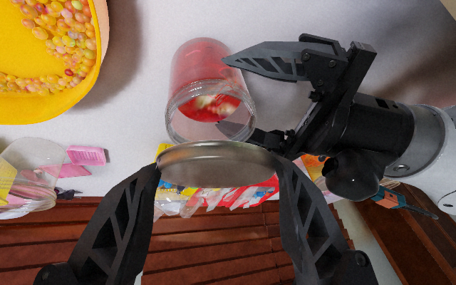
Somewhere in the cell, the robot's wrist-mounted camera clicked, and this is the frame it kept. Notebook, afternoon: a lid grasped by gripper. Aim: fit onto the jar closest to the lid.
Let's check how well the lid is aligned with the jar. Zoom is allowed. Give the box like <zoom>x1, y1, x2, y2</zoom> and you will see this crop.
<zoom>120, 50, 300, 230</zoom>
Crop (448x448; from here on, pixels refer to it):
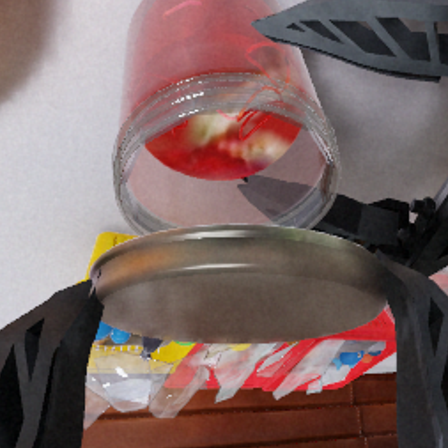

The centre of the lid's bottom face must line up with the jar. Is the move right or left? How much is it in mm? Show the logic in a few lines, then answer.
Leading end at (241, 285), jar at (232, 198)
Gap along the axis ≈ 39.7 mm
Pushed straight on, it lands at (228, 189)
Its miss has a component of 3.1 px left
Scale that way ≈ 2.75 px/mm
Offset = 3.1 / 2.75 = 1.1 mm
Final answer: 1.1 mm right

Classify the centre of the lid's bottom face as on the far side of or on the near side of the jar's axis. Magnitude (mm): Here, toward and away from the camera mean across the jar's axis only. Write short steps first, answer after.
Leading end at (241, 285), jar at (232, 198)
Gap along the axis ≈ 39.7 mm
Pushed straight on, it lands at (228, 189)
Its miss has a component of 8.7 px to the near side
Scale that way ≈ 1.84 px/mm
Offset = 8.7 / 1.84 = 4.7 mm
Final answer: 4.7 mm to the near side

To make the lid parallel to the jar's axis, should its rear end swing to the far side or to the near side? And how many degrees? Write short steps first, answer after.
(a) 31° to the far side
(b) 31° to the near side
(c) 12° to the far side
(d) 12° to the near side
If it were straight, the lid would be seen about 60° from end-on
It's seen about 72° from end-on
Its rear end leans 72 - 60 = 12° to the far side, so its leading end points to the near side
Final answer: d

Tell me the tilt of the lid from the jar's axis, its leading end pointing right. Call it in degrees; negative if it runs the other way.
8

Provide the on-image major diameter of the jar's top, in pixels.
229

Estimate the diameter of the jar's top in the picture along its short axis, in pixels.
155

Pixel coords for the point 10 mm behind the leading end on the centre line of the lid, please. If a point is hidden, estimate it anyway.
(240, 318)

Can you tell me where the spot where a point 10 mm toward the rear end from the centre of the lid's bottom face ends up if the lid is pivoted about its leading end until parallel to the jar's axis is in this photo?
(244, 315)

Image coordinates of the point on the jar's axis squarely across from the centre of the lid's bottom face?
(245, 292)
